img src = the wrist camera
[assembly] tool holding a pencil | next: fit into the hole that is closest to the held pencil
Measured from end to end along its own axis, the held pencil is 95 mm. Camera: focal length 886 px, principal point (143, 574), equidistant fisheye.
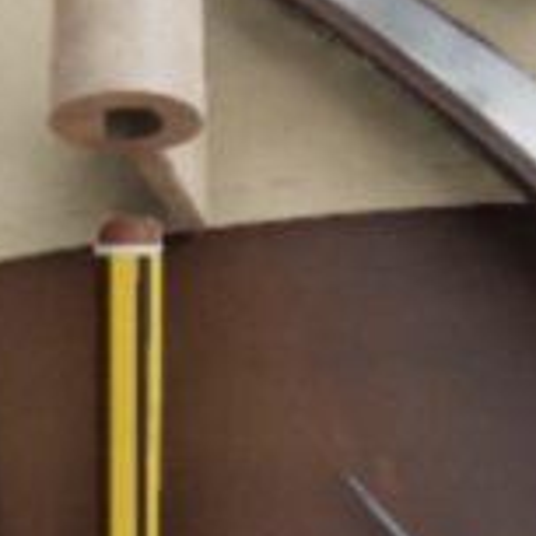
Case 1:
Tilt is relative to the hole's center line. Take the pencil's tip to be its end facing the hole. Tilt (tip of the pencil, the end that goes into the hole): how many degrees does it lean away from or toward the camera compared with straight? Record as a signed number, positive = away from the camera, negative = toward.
-19°
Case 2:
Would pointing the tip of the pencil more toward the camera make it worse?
Yes
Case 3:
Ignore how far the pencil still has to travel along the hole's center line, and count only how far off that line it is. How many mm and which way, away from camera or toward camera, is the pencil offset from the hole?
5 mm away from the camera.
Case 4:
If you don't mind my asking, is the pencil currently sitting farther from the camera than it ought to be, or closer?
farther
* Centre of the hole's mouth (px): (125, 124)
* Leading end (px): (128, 216)
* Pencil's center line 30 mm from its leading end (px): (126, 492)
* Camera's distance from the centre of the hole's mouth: 9.2 cm
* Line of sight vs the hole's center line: 65°
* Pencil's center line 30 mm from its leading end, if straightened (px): (129, 506)
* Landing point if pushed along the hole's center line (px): (128, 144)
